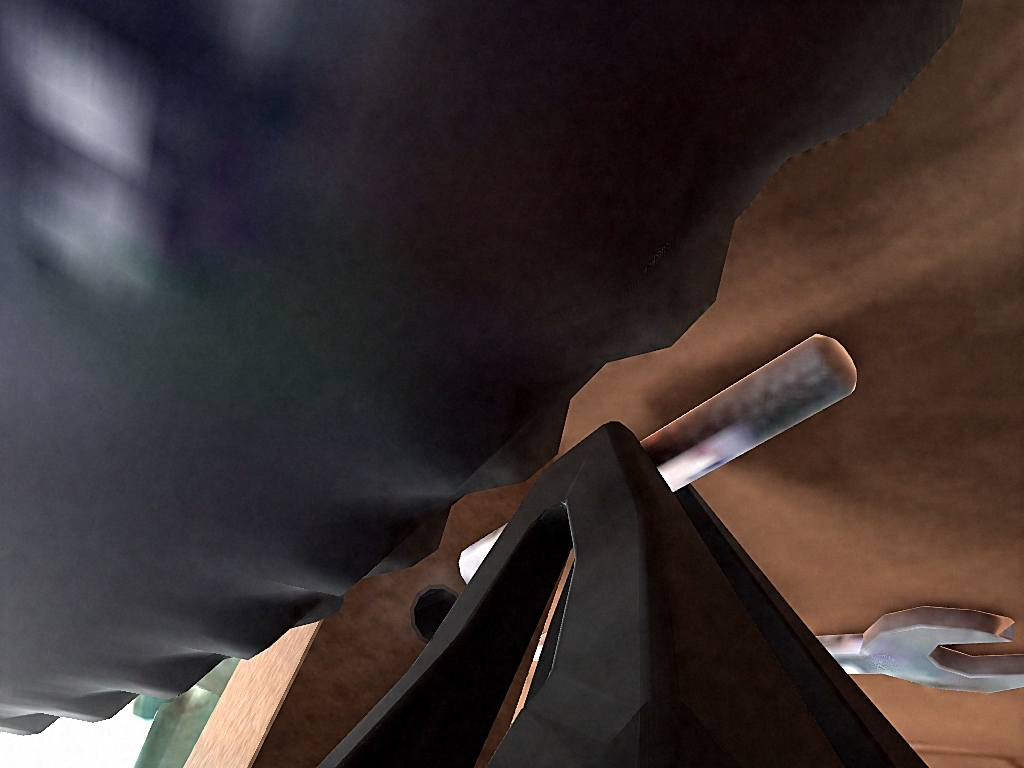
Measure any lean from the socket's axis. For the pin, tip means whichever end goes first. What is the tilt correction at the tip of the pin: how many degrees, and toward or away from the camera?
14° away from the camera
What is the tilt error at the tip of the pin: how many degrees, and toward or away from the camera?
14° toward the camera
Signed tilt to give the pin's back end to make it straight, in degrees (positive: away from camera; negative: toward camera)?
-14°
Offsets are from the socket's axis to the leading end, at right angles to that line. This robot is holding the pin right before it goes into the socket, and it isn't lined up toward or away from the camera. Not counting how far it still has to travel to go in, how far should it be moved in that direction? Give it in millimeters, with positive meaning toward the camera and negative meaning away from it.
+5.2 mm
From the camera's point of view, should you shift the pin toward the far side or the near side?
The near side
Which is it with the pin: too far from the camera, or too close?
Too far from the camera, 5.2 mm.
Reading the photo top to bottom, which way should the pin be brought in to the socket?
Toward the bottom
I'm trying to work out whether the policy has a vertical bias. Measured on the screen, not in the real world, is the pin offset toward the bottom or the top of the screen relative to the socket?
Top
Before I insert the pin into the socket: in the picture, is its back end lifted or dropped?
Lifted
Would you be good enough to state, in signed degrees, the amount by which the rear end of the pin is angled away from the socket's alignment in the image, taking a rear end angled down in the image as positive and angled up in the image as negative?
-5°
